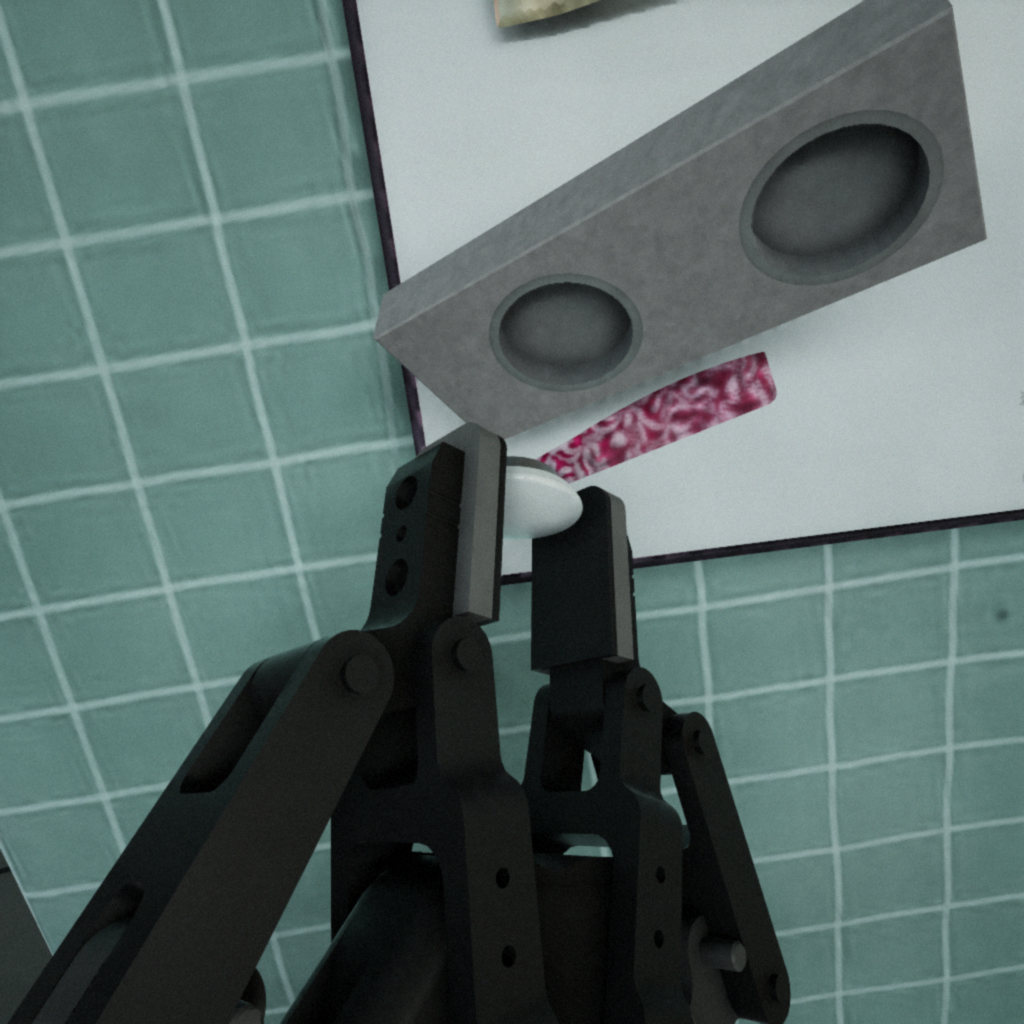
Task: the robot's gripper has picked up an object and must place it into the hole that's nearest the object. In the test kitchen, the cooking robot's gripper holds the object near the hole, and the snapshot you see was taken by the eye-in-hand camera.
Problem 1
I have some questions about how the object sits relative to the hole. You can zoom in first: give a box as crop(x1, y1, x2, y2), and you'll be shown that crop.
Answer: crop(340, 220, 700, 580)
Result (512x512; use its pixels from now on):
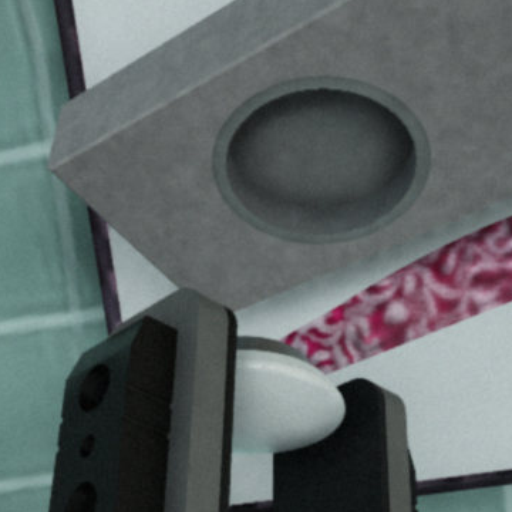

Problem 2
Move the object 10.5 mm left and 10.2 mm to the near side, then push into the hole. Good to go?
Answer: No. That move goes the wrong way. Tilt the object's tail end 8.0 degrees to the near side, pivoting on its leading end. Shift the object 10.5 mm right and 10.2 mm to the near side. Then push it straight in.

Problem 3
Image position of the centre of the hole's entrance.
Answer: (320, 167)

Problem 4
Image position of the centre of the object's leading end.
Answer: (246, 368)

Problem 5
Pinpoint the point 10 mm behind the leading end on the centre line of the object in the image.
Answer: (244, 428)

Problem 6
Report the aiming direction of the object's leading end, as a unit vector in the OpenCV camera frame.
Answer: [0.02, -0.90, 0.43]

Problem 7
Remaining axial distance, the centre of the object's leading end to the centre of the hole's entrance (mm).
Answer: 32.8 mm

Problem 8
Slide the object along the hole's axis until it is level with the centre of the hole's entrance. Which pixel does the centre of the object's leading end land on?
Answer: (255, 212)

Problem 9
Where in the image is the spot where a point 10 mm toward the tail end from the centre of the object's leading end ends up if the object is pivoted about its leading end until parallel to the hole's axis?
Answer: (242, 424)

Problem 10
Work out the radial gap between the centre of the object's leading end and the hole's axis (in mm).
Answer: 14.6
